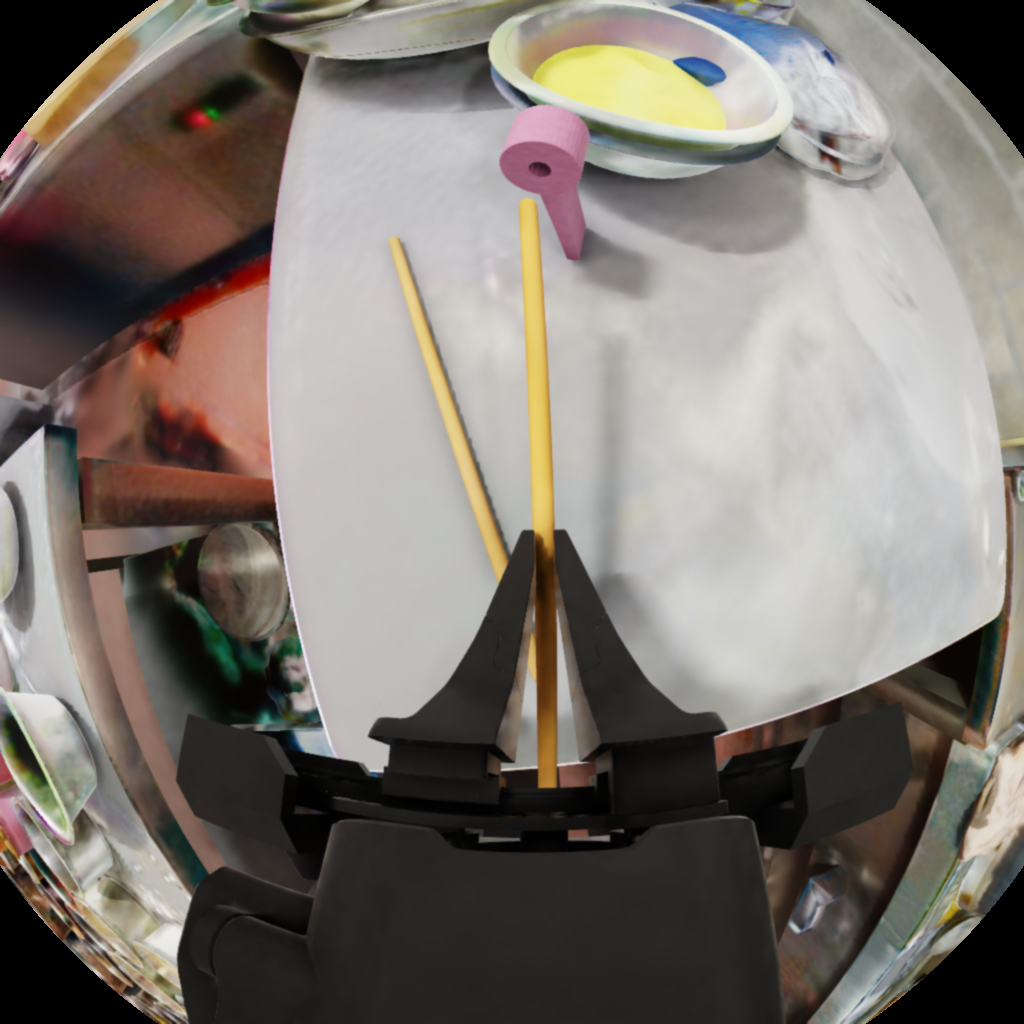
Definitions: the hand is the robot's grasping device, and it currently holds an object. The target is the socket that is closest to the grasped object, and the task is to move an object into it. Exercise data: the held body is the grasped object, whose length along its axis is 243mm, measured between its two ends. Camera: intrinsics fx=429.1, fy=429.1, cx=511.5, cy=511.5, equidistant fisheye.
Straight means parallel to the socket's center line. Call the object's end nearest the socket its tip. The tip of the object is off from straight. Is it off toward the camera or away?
toward

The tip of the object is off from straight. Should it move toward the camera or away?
away

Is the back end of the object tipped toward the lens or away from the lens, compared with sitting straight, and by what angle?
Away from the lens, 6°

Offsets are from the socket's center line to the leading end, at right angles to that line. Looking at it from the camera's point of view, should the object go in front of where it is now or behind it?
behind

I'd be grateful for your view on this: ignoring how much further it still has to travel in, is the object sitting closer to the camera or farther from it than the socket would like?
closer

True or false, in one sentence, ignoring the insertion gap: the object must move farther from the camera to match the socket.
True, it must move farther from the camera.

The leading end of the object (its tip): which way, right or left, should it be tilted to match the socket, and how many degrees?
Right, 16°

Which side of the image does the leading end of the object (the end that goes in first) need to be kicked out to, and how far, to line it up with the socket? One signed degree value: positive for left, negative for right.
-16°
